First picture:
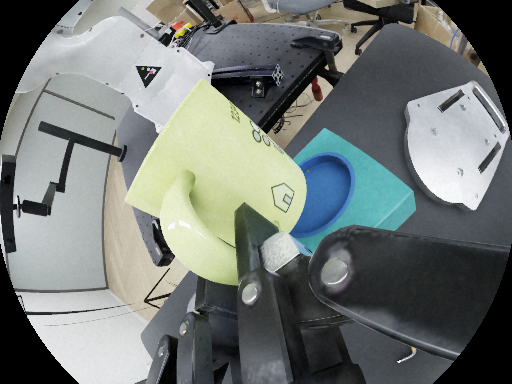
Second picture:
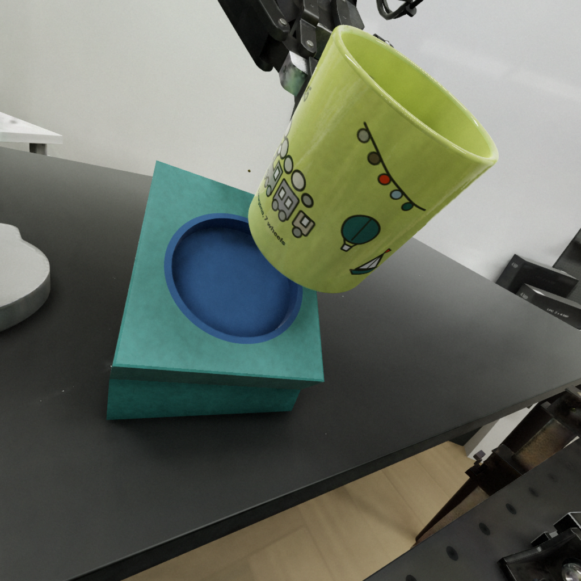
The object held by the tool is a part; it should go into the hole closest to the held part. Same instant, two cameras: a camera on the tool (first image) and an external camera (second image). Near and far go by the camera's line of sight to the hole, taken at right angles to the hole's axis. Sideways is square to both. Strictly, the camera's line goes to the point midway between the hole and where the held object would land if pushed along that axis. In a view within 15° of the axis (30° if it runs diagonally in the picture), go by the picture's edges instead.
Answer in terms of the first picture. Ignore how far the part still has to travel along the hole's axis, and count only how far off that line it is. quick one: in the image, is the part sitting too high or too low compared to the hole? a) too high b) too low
b
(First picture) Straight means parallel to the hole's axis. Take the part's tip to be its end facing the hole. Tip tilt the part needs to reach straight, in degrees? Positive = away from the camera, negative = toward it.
-7°
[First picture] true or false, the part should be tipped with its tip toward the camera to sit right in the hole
true
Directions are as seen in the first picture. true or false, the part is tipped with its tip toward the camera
false
